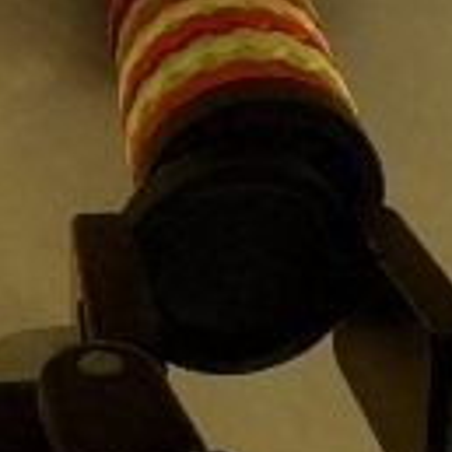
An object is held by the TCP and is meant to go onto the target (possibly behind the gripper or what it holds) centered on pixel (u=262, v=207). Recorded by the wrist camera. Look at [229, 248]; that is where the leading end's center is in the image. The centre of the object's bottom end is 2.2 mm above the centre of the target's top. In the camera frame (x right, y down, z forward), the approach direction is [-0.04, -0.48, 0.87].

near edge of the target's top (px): [233, 105]
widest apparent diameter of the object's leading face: 239 px
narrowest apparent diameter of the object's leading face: 199 px
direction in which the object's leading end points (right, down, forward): [-0.06, -0.42, 0.90]
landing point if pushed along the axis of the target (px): [226, 238]
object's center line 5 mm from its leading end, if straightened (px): [235, 272]
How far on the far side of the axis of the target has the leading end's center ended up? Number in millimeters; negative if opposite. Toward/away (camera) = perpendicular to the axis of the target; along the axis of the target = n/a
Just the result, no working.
3
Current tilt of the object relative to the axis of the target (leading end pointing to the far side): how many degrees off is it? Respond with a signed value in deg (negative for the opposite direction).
3
